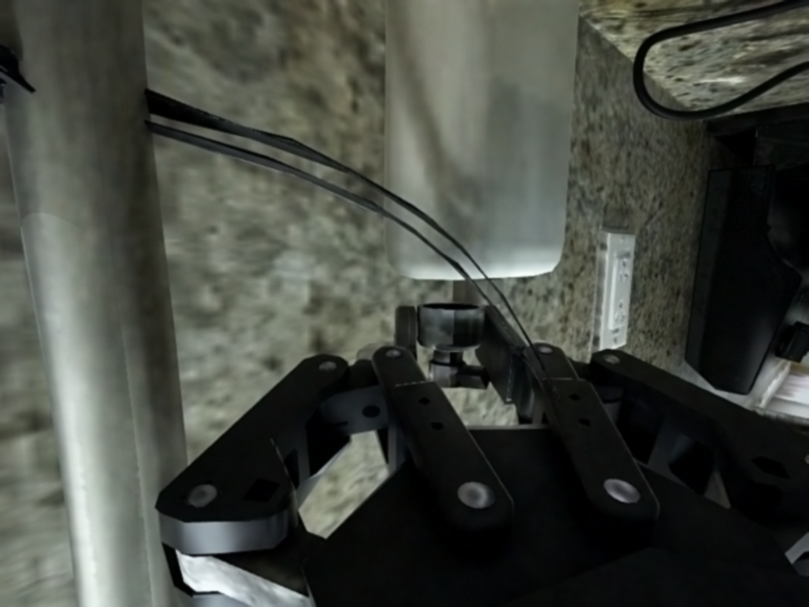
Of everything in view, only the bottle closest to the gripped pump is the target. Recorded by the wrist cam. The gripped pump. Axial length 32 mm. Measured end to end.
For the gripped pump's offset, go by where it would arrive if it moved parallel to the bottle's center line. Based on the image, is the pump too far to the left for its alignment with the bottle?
Yes
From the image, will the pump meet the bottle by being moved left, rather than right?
No
